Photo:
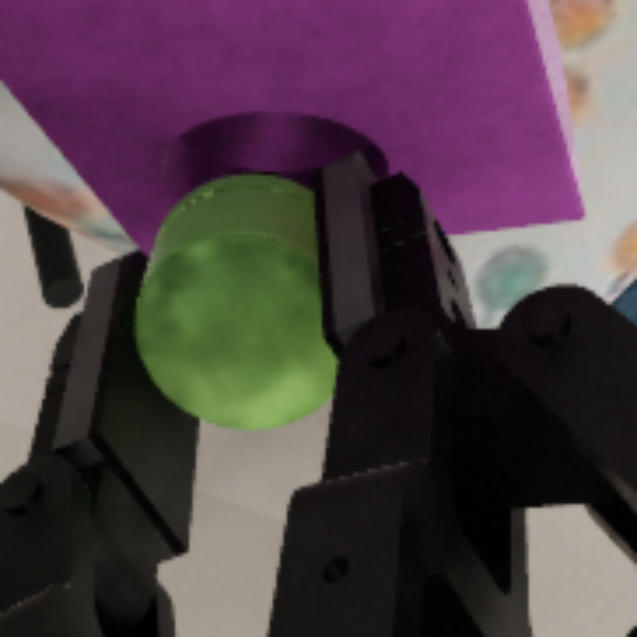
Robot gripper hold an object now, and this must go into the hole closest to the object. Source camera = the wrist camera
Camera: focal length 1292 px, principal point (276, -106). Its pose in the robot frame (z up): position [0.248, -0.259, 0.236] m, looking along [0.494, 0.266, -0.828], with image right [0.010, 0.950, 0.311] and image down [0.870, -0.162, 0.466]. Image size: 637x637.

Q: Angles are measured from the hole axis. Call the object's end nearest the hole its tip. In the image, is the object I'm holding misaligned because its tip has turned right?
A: Yes
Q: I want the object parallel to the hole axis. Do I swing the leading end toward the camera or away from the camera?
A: Toward
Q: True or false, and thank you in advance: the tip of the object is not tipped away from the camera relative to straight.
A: False
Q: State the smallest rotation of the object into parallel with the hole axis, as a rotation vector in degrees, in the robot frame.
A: [-3, 32, 12]
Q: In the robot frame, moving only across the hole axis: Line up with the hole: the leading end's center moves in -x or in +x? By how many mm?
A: 4.0 mm -x
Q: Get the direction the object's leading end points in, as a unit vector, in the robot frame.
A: [0.28, 0.37, -0.89]
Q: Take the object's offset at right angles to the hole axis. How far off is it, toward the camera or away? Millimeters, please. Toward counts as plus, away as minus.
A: -4.3 mm
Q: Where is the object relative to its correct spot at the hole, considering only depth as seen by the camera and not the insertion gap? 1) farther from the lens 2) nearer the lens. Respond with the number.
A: 1
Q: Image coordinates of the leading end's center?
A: (256, 270)
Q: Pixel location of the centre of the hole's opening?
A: (274, 173)
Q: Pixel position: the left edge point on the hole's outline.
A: (160, 170)
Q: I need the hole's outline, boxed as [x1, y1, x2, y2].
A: [160, 111, 389, 228]
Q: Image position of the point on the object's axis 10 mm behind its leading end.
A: (249, 307)
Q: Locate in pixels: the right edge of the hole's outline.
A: (389, 177)
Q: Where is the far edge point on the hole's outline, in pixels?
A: (272, 228)
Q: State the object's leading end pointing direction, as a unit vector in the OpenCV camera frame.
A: [0.08, -0.23, 0.97]
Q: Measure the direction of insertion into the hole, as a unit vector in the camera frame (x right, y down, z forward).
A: [0.02, -0.74, 0.67]
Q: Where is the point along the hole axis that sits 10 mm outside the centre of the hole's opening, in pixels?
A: (273, 235)
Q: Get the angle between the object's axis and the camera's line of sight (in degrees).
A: 30
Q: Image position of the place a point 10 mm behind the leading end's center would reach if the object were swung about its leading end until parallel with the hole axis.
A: (253, 337)
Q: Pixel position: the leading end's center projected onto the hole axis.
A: (272, 256)
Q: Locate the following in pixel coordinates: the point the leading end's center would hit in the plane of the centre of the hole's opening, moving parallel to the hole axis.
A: (259, 187)
